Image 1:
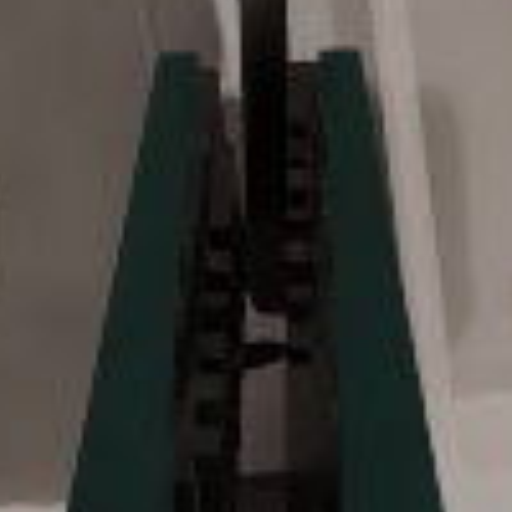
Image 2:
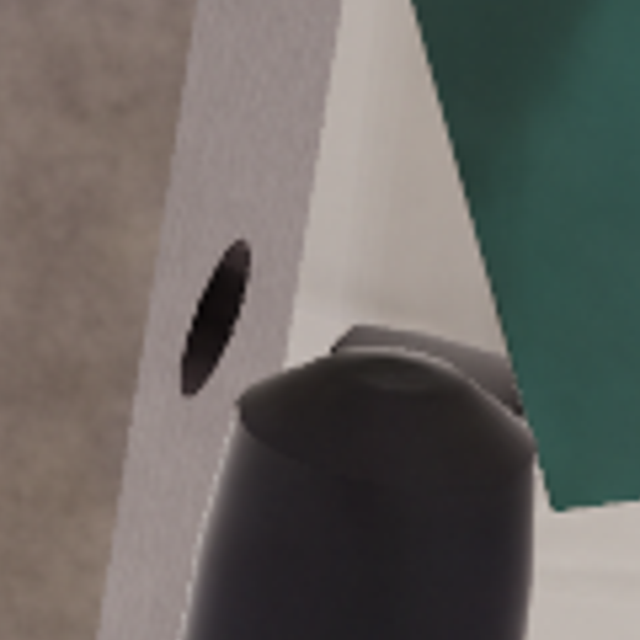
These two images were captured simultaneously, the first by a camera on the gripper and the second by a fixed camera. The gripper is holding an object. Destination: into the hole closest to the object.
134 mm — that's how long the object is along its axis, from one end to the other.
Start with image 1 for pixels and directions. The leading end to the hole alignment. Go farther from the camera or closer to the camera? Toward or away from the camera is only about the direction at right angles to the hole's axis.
farther
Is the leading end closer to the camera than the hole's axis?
yes
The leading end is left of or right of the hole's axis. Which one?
right
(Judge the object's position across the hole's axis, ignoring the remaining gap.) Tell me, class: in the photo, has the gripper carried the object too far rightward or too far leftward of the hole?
It has carried it too far rightward.
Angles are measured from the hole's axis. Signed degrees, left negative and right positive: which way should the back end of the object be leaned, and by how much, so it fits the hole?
-6.7°
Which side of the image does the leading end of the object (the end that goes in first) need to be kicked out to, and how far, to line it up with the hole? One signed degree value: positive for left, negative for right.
-6.7°
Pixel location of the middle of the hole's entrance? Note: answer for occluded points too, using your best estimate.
[248, 355]
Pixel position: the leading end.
[273, 313]
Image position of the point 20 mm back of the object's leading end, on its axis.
[268, 159]
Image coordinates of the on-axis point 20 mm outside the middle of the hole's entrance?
[221, 211]
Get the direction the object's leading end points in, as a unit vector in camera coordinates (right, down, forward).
[0.04, 0.92, 0.38]
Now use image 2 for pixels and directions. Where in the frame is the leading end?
[345, 339]
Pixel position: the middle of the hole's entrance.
[215, 318]
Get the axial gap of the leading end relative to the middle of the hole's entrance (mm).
7
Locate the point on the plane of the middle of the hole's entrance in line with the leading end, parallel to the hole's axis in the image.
[195, 303]
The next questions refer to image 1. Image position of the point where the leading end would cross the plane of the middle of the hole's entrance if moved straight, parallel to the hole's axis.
[281, 361]
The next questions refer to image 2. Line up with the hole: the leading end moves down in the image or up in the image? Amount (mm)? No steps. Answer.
0 mm
